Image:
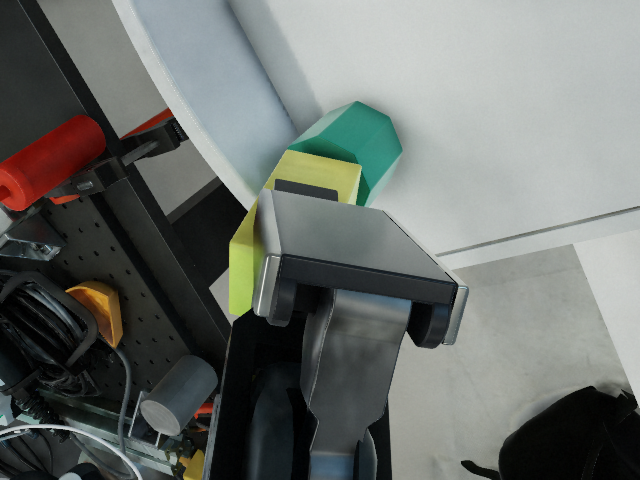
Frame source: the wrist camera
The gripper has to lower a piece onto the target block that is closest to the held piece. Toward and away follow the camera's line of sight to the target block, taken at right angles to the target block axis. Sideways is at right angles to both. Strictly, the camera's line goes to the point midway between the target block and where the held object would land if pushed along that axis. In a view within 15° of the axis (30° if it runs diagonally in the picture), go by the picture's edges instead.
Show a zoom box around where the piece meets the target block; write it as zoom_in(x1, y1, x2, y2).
zoom_in(280, 90, 470, 280)
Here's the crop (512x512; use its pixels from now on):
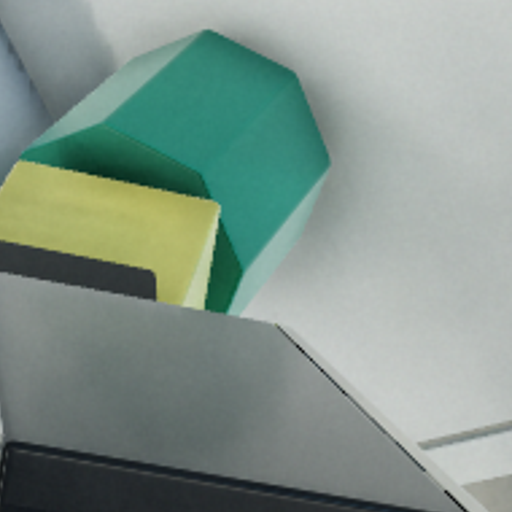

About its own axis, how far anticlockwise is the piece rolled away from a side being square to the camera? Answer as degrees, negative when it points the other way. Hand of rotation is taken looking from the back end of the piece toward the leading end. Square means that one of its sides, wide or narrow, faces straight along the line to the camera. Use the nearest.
15

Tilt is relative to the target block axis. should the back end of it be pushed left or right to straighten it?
left

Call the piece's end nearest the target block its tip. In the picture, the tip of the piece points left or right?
left
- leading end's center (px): x=108, y=269
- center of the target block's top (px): x=118, y=255
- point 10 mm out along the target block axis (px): x=88, y=286
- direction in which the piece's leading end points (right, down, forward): [0.24, -0.57, 0.78]
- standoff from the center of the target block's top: 4 mm
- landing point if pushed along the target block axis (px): x=120, y=255
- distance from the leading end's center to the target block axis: 0 mm
